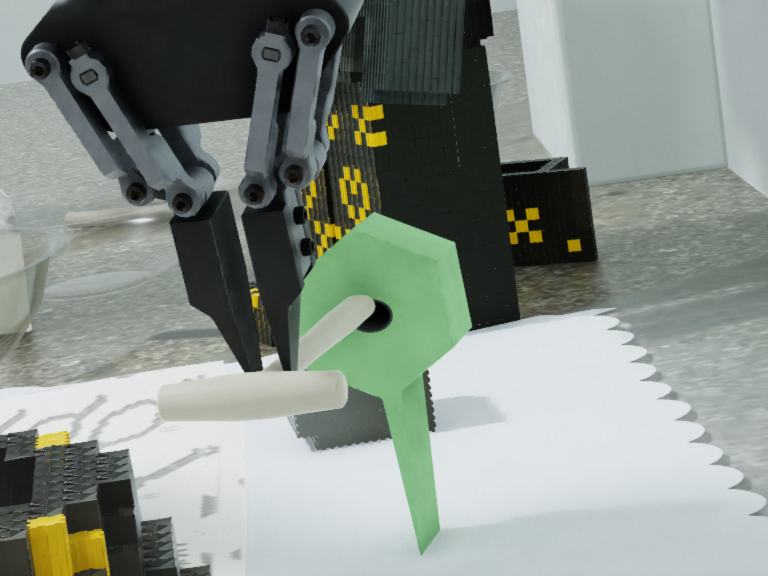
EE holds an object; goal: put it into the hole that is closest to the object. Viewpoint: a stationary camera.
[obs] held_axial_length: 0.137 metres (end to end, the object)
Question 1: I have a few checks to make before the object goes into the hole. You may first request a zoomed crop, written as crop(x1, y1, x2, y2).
crop(320, 250, 440, 370)
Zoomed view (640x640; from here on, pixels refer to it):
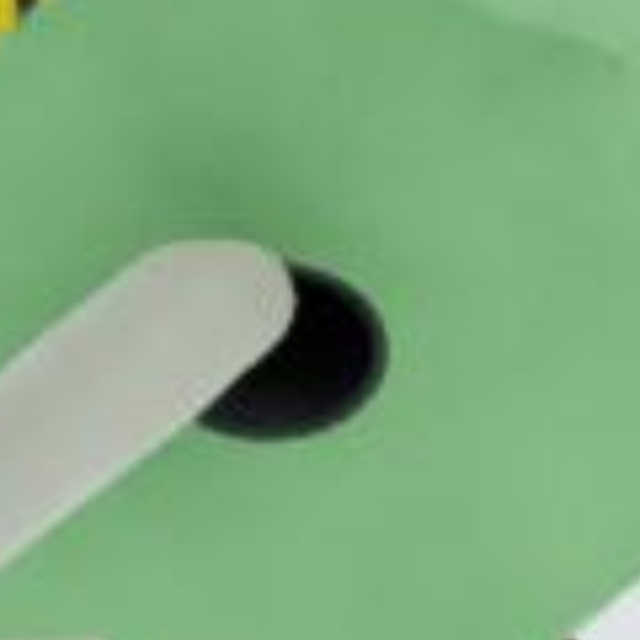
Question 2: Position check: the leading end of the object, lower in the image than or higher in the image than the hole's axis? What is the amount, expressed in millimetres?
Higher, 5.6 mm
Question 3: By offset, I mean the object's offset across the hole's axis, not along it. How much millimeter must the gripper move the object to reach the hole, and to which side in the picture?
1.1 mm to the right
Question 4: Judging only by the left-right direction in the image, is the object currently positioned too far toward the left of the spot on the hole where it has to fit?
Yes
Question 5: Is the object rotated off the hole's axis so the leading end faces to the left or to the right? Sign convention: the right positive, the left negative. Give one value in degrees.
0
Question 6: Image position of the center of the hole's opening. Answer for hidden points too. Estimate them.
(267,351)
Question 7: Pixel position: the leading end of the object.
(227,284)
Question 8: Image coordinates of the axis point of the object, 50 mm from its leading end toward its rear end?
(22,460)
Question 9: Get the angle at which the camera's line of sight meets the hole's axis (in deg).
19°
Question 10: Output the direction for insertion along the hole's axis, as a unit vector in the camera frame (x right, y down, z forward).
[0.23, -0.21, 0.95]
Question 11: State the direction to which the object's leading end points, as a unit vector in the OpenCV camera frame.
[0.23, -0.20, 0.95]
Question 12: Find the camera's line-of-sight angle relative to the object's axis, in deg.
18°
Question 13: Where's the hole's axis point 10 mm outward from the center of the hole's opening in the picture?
(229,387)
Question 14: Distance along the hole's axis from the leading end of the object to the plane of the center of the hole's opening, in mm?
6.1 mm
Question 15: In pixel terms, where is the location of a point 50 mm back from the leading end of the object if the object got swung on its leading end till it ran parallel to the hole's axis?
(19,470)
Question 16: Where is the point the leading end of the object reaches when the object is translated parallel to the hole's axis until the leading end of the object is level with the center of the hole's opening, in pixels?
(250,263)
